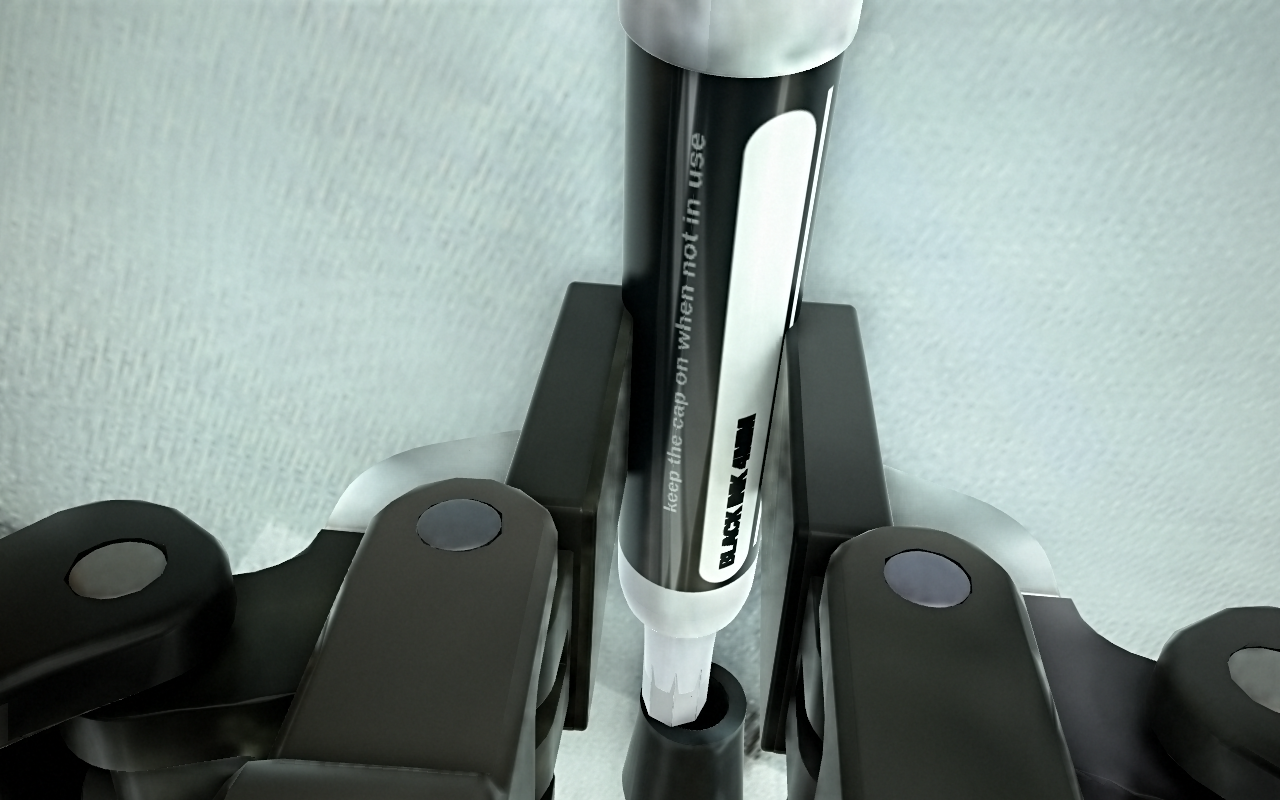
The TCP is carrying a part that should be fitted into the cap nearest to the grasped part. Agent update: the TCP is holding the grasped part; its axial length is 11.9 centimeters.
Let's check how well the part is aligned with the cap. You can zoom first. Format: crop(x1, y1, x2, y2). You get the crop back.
crop(540, 470, 850, 780)
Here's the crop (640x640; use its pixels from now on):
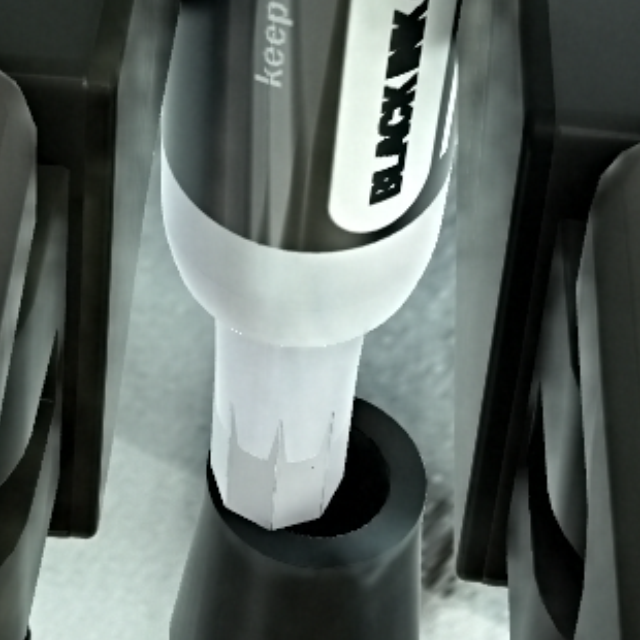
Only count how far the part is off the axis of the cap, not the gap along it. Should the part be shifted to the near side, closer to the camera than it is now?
No
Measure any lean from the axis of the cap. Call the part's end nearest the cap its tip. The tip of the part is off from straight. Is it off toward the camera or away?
away
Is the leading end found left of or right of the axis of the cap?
left
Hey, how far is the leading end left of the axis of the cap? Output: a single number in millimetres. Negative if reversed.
3
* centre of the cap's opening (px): (316, 474)
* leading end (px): (276, 469)
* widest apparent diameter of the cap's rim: 147 px
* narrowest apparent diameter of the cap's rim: 118 px
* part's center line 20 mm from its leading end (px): (291, 308)
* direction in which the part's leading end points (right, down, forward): [-0.02, 0.69, 0.72]
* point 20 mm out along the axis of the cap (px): (341, 275)
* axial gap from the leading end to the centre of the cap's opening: 1 mm
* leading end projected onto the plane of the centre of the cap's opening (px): (275, 481)
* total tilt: 9°
